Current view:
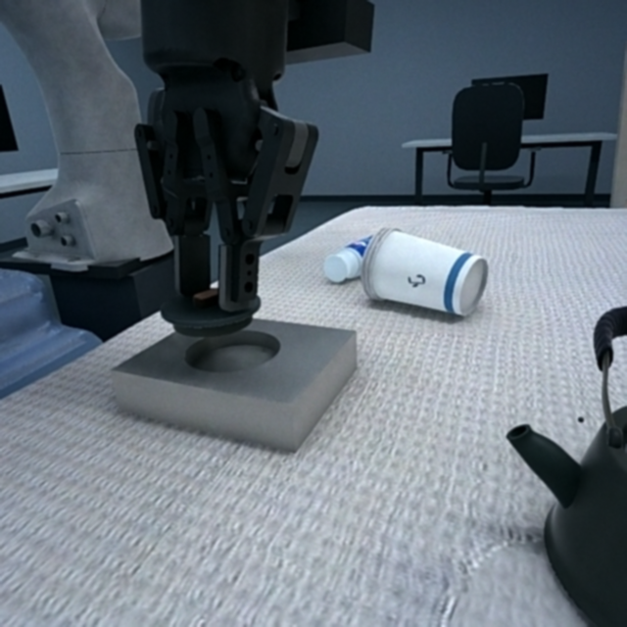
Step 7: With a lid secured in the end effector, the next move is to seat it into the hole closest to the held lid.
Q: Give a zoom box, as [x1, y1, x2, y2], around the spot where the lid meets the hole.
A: [80, 230, 310, 460]
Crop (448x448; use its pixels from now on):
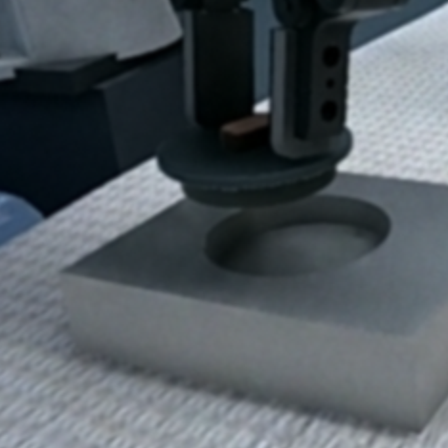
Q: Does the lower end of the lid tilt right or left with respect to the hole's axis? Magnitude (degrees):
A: left, 1 degree
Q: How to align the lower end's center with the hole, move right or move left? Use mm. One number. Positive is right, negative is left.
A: 9.9
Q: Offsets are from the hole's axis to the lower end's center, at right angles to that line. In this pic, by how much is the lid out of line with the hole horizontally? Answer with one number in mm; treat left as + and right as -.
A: +9.9 mm
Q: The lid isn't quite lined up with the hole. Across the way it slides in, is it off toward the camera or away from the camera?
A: toward
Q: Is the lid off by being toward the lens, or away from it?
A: Toward the lens, 7.1 mm.
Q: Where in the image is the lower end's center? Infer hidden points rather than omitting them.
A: (260, 178)
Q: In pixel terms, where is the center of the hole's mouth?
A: (298, 232)
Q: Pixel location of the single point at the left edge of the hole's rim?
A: (202, 245)
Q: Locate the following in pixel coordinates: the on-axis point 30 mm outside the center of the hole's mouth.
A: (287, 149)
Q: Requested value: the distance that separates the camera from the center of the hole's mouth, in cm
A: 32.3 cm
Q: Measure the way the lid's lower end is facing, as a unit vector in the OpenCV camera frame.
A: [0.03, 0.93, 0.36]
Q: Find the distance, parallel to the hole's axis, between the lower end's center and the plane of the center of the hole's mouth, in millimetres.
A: 24.0 mm
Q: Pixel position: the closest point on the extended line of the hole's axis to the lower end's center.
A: (290, 166)
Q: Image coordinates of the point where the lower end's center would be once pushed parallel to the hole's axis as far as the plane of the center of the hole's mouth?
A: (269, 245)
